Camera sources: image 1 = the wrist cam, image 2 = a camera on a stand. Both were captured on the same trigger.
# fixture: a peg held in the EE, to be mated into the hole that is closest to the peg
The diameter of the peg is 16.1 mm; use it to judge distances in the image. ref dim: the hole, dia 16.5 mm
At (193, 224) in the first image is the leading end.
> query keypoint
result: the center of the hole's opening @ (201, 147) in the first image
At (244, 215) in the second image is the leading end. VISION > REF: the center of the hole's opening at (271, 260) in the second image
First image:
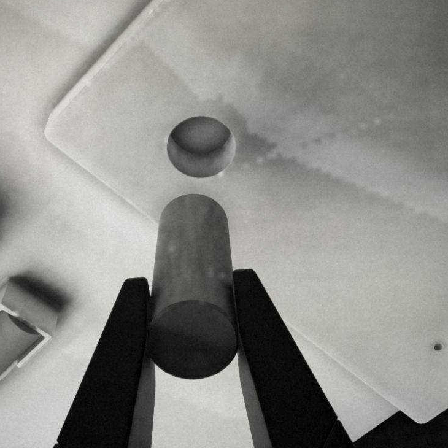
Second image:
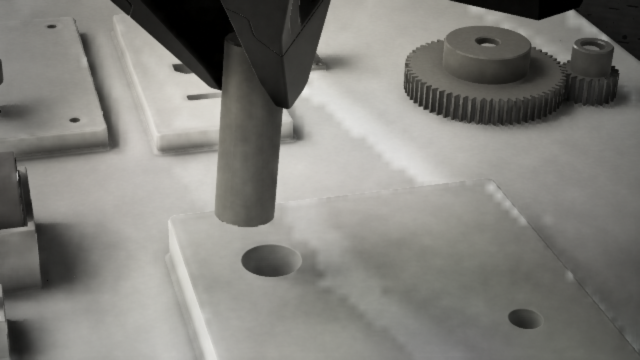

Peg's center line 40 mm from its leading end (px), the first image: (192, 314)
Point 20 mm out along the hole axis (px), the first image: (202, 186)
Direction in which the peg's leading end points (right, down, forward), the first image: [-0.02, -0.38, 0.92]
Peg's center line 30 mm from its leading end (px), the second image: (251, 110)
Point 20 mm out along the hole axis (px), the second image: (272, 198)
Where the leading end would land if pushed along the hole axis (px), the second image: (244, 275)
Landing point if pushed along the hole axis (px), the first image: (193, 185)
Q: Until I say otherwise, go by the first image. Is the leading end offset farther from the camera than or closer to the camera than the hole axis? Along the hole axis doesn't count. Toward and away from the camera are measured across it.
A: Farther
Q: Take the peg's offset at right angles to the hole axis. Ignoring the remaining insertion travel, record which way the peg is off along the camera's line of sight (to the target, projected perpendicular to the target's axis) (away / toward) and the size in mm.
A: Away, 11 mm
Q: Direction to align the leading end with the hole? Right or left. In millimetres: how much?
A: Right, 2 mm
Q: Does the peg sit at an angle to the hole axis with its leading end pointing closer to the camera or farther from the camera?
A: Farther
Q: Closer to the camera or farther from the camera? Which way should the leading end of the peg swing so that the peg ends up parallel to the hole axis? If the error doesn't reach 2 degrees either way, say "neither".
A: Closer
